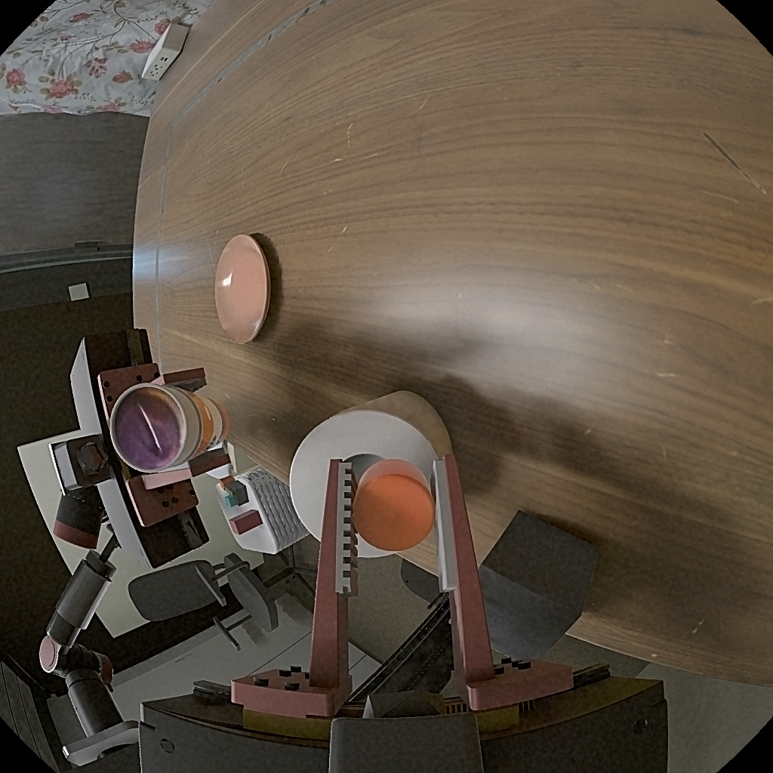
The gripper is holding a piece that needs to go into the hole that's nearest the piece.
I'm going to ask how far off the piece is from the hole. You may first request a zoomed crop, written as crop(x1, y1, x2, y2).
crop(280, 370, 500, 590)
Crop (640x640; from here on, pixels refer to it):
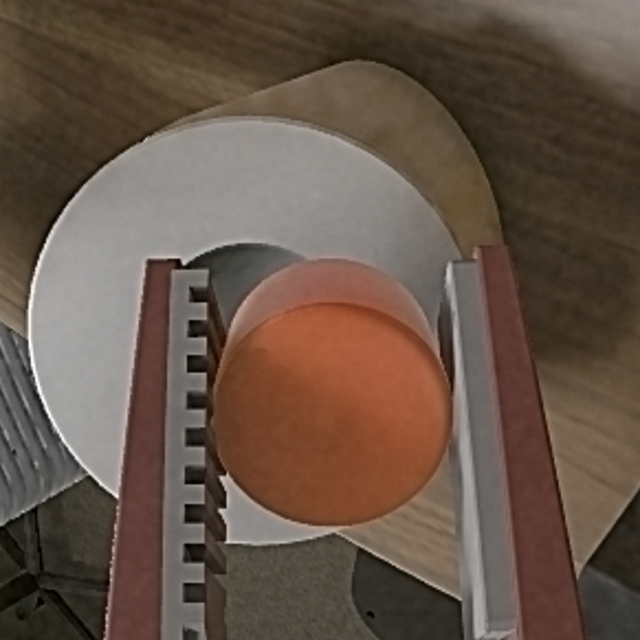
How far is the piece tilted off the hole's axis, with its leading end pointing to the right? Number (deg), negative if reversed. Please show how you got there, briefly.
Leading end at (330, 358)
20 mm back along its center line: (331, 408)
If it were straight, that would be at (333, 412)
The difference has a component of 2.4 px to the left
At about 8.93 px/mm, that's 2.4 / 8.93 = 0.3 mm
Its back end leans asin(0.3 / 20) = 1° that way, so its leading end points to the right
Answer: 1
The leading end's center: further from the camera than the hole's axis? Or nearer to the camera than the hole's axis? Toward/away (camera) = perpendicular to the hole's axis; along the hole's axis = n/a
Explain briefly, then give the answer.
Leading end at (330, 358), hole at (251, 345)
Gap along the axis ≈ 18.1 mm
Pushed straight in, it lands at (327, 321)
Its miss has a component of 28.5 px nearer to the camera
Scale that way ≈ 6.35 px/mm
Offset = 28.5 / 6.35 = 4.5 mm
Answer: nearer
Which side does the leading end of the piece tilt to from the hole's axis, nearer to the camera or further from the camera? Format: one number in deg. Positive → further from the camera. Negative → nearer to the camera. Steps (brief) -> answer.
If it were straight, the piece would be seen about 18° from end-on
It's seen about 17° from end-on
Its back end leans 18 - 17 = 1° nearer to the camera, so its leading end points further from the camera
Answer: 1
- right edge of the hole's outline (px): (357, 351)
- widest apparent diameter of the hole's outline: 211 px
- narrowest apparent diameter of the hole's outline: 197 px
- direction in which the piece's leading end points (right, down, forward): [0.01, 0.01, 1.00]
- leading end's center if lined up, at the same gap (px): (244, 384)
